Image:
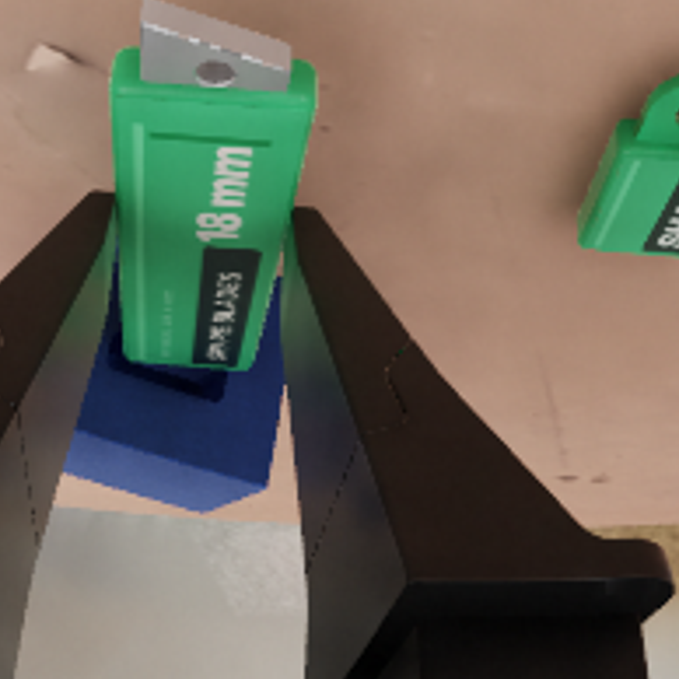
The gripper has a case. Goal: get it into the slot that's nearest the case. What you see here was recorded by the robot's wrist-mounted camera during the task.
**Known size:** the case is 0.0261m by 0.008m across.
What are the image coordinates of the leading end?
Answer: (189, 350)

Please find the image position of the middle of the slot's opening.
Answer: (168, 367)

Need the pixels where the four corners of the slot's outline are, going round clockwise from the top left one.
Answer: (113, 329), (228, 367), (221, 404), (104, 366)

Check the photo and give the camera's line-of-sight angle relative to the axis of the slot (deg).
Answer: 27°

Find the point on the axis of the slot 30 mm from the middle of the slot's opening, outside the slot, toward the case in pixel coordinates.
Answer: (226, 322)

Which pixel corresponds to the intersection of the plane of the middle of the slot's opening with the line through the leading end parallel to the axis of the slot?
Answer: (169, 365)

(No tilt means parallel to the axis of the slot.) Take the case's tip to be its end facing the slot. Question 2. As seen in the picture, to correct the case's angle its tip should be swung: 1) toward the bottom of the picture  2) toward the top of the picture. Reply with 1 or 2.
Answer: 2

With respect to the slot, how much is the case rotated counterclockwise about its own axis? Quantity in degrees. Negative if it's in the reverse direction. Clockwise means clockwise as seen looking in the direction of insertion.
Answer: 6

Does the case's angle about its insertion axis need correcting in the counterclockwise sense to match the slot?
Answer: No.

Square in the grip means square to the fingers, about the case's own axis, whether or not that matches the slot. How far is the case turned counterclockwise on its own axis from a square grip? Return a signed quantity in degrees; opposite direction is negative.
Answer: 0

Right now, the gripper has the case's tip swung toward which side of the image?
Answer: Right

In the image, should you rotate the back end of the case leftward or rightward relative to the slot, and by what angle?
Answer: Rightward, 20°
